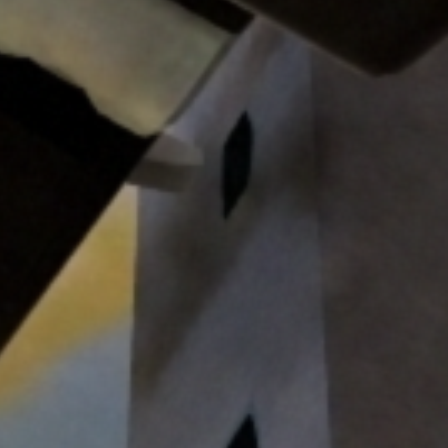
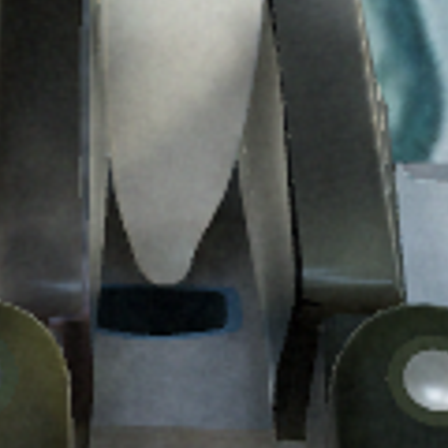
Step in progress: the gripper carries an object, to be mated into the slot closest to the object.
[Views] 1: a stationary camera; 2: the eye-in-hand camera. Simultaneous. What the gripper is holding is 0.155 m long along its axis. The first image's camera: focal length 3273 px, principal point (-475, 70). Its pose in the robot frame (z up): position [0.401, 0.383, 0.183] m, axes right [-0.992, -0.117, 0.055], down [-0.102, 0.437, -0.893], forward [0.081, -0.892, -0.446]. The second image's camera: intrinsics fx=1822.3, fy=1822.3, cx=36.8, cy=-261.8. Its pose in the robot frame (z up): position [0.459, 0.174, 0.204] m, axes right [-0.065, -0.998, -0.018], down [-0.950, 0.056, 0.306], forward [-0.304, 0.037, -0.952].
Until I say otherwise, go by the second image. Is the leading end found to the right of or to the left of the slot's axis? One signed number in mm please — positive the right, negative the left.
0.5

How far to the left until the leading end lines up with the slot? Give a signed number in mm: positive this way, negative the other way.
0.5

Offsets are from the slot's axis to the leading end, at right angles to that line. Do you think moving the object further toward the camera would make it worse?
No

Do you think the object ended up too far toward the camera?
No

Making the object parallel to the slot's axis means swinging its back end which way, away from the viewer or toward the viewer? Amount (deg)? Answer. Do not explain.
Toward, 5°

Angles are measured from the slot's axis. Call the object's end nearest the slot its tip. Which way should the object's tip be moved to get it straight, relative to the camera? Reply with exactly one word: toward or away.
away
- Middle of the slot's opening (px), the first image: (237, 160)
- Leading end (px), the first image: (196, 173)
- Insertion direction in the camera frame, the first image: [0.91, 0.42, 0.03]
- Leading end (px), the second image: (163, 272)
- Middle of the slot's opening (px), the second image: (155, 312)
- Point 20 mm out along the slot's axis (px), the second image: (162, 150)
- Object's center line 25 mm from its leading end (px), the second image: (177, 41)
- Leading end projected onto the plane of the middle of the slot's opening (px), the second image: (162, 286)
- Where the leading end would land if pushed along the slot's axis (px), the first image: (220, 184)
